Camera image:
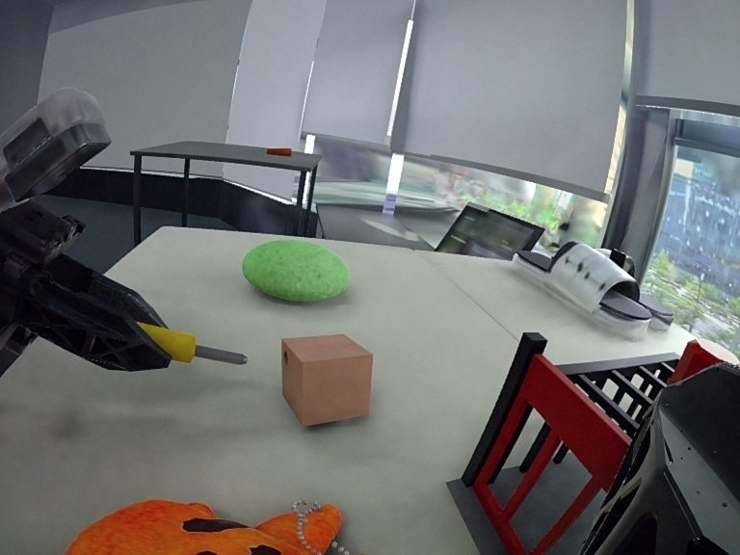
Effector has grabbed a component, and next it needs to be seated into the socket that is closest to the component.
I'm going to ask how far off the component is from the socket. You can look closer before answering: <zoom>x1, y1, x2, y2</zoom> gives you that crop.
<zoom>180, 300, 300, 420</zoom>
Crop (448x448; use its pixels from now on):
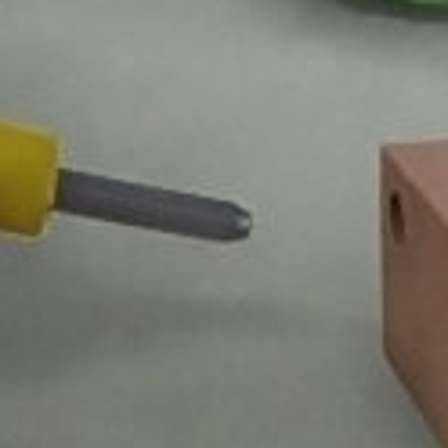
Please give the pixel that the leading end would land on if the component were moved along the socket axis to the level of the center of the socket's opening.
[395, 215]
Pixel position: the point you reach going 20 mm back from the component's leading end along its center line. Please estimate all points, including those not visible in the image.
[108, 200]
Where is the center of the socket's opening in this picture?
[396, 218]
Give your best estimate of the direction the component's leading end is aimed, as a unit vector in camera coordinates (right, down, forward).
[0.84, 0.24, 0.49]
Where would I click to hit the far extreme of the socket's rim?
[390, 218]
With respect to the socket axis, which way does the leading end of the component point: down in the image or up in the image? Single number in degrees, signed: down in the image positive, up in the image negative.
13.7
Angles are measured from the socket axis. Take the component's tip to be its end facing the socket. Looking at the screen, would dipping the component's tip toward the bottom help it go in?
No
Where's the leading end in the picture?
[249, 226]
